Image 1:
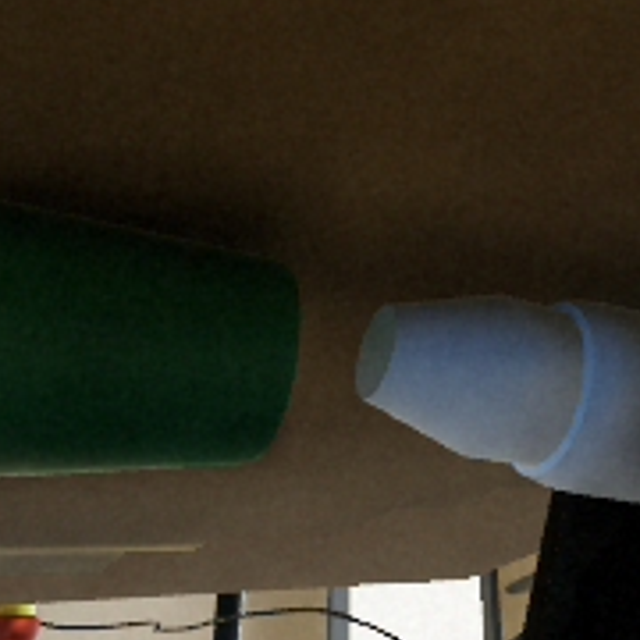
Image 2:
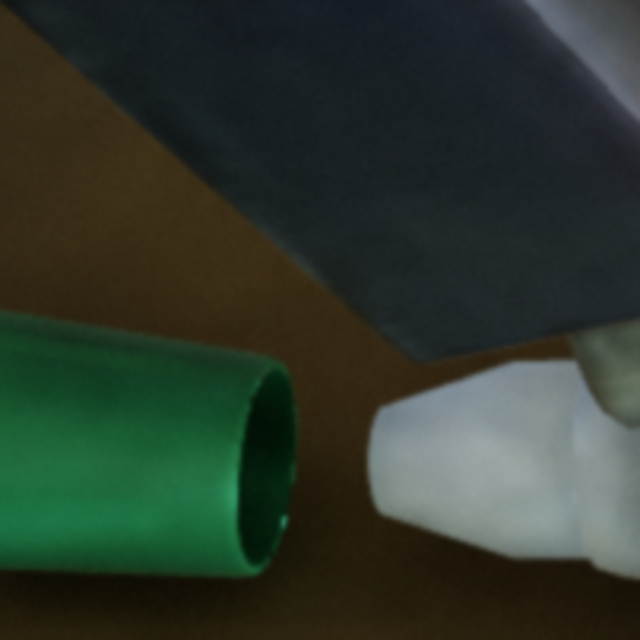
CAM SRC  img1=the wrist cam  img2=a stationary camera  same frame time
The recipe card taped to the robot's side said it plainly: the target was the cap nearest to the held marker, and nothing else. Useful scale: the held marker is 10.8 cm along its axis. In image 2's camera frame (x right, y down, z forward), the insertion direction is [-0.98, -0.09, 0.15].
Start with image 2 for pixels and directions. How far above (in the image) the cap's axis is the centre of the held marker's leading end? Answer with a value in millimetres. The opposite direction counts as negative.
1.4
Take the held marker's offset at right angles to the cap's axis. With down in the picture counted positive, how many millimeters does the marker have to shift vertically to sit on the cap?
1.4 mm
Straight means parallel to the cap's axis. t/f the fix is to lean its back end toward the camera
false
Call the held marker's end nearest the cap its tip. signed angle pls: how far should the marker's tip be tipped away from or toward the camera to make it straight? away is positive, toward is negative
-4°
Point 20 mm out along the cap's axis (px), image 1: (482, 377)
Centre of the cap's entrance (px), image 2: (266, 467)
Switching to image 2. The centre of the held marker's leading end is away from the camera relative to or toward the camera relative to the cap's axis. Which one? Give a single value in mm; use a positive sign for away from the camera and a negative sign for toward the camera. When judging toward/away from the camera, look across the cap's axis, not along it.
2.6
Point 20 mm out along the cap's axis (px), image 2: (531, 494)
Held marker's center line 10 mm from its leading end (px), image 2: (516, 459)
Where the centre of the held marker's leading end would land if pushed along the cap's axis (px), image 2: (277, 449)
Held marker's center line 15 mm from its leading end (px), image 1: (529, 383)
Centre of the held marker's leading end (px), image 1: (375, 351)
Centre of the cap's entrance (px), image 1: (263, 359)
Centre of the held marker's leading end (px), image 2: (385, 460)
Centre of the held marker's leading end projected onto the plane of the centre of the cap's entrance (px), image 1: (276, 342)
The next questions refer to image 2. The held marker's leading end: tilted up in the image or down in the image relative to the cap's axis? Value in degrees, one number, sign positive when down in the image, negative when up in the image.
6
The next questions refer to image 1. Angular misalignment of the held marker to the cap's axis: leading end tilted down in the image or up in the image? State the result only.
Up
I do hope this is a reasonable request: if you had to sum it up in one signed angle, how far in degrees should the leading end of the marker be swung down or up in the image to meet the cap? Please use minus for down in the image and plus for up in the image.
-6°
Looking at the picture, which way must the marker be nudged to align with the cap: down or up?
Down
